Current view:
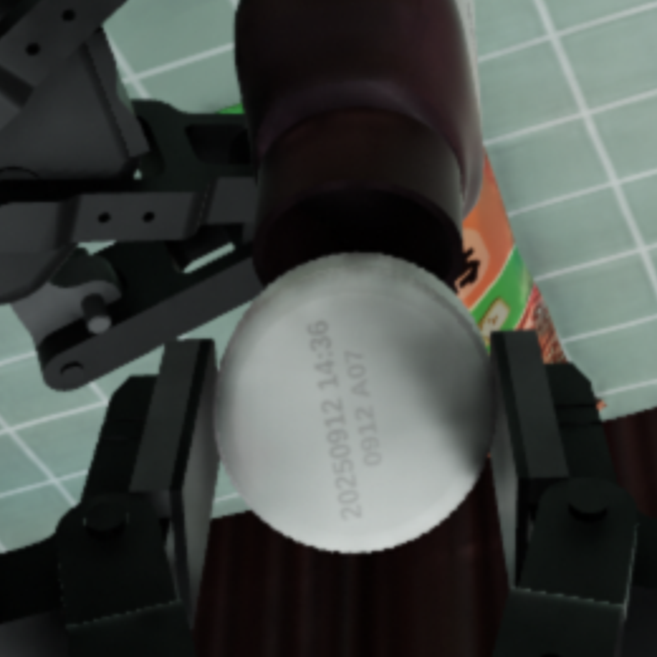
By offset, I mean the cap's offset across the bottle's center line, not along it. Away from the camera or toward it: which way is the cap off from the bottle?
away
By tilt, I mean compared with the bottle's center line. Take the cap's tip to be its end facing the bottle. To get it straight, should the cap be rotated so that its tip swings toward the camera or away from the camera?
Toward the camera
